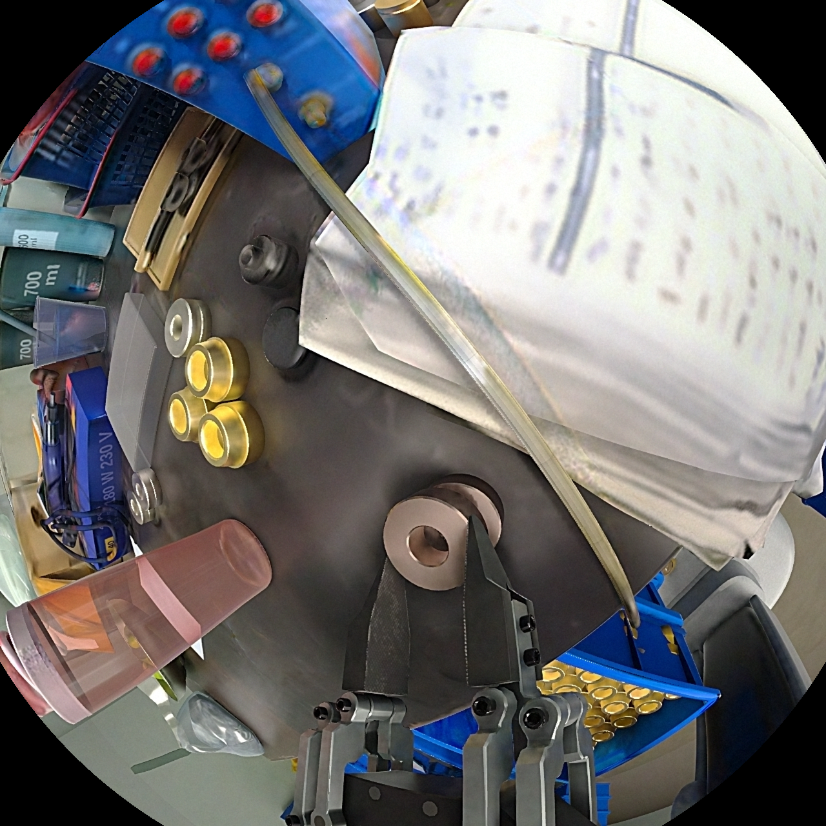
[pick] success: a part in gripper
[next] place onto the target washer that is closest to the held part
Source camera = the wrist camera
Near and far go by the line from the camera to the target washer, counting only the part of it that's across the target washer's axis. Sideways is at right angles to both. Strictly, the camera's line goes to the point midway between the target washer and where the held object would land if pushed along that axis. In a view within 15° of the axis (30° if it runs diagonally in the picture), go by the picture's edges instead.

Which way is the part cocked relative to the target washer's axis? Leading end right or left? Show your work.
Leading end at (441, 533)
10 mm back along its center line: (431, 543)
If it were straight, that would be at (434, 545)
The difference has a component of 3.8 px left
At about 2.62 px/mm, that's 3.8 / 2.62 = 1.5 mm
Its rear end leans asin(1.5 / 10) = 9° that way, so its leading end points right
=> Right
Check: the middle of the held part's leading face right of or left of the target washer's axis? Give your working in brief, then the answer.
Leading end at (441, 533), target washer at (455, 525)
Gap along the axis ≈ 10.4 mm
Pushed straight on, it lands at (448, 522)
Its miss has a component of 7.5 px left
Scale that way ≈ 2.3 px/mm
Offset = 7.5 / 2.3 = 3.3 mm
=> Left
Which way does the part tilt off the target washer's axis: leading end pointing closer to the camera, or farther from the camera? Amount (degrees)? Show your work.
Leading end at (441, 533)
10 mm back along its center line: (431, 543)
If it were straight, that would be at (434, 545)
The difference has a component of 0.5 px closer to the camera
At about 2.12 px/mm, that's 0.5 / 2.12 = 0.2 mm
Its rear end leans asin(0.2 / 10) = 1° that way, so its leading end points farther from the camera
=> Farther, 1°
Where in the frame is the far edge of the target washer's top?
(436, 557)
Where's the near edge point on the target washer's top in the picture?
(476, 489)
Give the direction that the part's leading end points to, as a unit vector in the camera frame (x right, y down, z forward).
[0.47, -0.06, 0.88]
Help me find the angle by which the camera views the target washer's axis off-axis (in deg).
31°
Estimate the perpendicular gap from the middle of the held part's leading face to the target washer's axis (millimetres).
3.2 mm
